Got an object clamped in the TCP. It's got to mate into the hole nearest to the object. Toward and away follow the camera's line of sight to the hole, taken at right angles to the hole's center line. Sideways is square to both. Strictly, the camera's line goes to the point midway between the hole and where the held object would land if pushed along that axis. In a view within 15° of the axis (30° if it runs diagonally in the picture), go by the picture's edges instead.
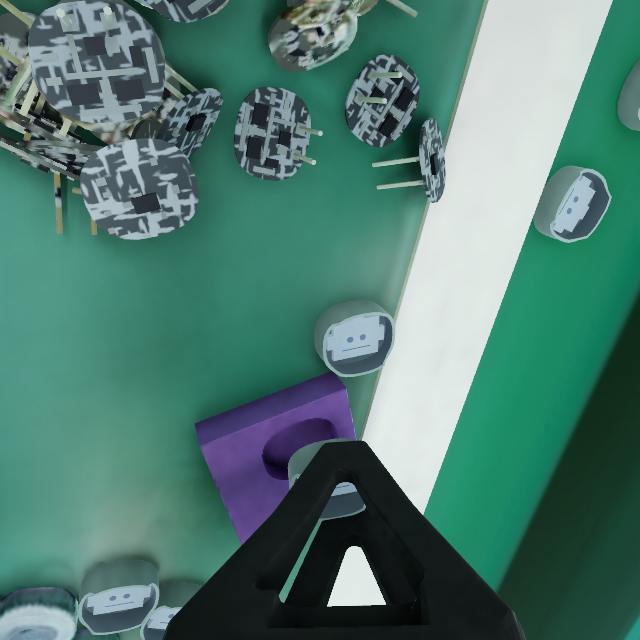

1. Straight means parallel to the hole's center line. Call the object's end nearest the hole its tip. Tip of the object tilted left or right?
Right

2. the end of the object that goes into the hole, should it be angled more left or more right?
left

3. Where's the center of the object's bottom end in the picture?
[329, 466]

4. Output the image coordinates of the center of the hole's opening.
[301, 449]

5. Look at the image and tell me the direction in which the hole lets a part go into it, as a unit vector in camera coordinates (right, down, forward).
[-0.35, -0.41, 0.84]

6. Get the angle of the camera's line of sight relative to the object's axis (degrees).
46

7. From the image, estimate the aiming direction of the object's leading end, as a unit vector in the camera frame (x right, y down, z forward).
[-0.12, -0.47, 0.87]

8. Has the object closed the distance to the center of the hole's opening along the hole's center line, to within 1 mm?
no

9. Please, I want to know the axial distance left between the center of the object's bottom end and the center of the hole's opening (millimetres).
15

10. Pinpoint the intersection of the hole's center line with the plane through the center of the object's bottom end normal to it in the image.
[315, 477]

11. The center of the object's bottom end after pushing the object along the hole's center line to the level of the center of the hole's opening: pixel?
[314, 439]
